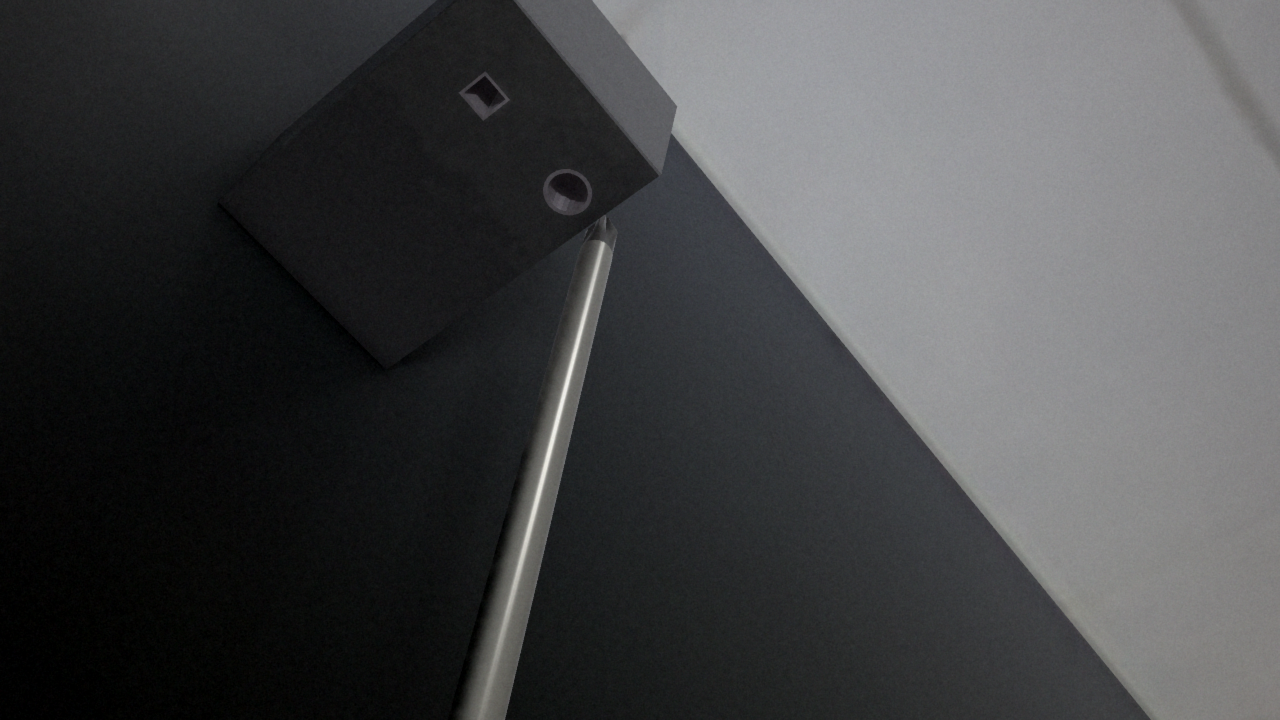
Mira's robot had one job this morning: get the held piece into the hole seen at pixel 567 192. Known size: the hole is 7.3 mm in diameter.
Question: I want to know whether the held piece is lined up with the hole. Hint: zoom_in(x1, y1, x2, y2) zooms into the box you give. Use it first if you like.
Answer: zoom_in(550, 150, 740, 340)
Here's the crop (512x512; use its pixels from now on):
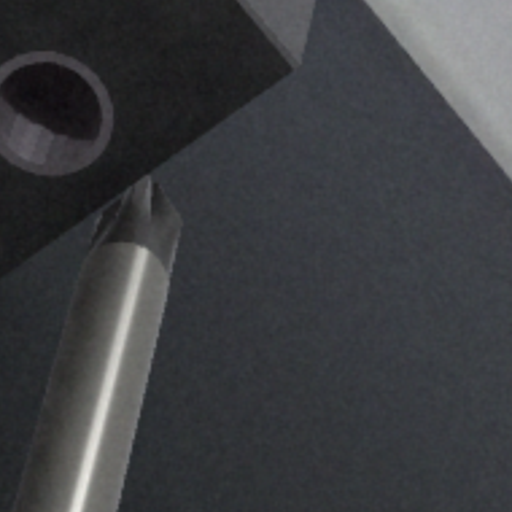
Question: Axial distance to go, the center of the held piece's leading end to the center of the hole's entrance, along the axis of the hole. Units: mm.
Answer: 10.7 mm
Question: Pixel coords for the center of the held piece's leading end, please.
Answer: (148, 184)
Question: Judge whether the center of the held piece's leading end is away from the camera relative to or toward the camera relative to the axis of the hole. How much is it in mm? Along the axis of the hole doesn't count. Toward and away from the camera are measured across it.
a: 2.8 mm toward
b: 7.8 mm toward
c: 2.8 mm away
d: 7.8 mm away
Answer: a
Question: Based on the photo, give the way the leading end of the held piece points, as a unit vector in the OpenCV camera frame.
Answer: [0.09, -0.54, 0.84]
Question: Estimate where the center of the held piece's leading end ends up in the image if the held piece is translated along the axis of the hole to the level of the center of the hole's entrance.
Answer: (169, 115)
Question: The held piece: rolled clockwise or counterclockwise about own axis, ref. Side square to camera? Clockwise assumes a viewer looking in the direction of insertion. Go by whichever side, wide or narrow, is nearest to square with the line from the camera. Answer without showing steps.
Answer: Clockwise
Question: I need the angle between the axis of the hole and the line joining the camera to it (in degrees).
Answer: 26
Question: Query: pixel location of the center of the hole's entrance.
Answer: (47, 113)
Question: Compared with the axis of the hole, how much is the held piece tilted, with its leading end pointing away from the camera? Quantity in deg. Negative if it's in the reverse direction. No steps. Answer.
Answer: -1
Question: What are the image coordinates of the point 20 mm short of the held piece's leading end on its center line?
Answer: (108, 337)
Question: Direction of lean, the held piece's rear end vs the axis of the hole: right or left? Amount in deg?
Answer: 1 deg right
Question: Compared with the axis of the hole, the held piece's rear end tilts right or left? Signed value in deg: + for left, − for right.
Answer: -1
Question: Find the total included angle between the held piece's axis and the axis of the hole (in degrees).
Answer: 1
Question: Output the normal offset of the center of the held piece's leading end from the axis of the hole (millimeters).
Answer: 8.1
